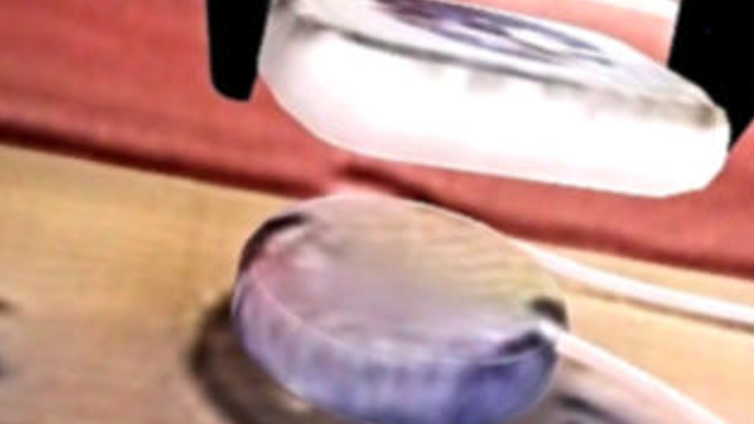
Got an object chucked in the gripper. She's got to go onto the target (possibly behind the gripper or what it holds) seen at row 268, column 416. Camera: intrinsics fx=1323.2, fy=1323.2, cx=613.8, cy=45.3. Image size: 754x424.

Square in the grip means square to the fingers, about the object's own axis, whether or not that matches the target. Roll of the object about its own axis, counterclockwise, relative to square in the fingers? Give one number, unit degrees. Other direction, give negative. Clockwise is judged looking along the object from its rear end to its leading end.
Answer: 13.9

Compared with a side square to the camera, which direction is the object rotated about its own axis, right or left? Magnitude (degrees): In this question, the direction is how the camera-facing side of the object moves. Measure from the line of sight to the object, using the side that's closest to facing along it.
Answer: Right, 21.4°

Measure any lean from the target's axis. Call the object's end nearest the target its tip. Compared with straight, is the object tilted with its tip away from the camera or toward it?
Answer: It's tilted with its tip toward the camera.

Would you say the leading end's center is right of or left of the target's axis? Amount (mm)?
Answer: Right, 2 mm

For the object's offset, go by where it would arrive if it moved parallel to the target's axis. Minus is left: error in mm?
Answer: 2 mm

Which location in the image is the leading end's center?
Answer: (471, 129)

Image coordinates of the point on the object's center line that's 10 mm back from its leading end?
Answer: (495, 36)

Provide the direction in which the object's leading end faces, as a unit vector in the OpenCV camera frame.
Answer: [-0.26, 0.96, 0.14]

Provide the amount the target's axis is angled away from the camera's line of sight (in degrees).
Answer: 62.7°

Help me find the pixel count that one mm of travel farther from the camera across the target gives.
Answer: 4.4

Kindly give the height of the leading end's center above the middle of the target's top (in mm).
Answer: 17 mm

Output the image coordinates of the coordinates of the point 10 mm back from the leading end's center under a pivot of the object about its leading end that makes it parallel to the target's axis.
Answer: (495, 40)

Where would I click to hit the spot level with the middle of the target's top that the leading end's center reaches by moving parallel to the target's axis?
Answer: (432, 272)
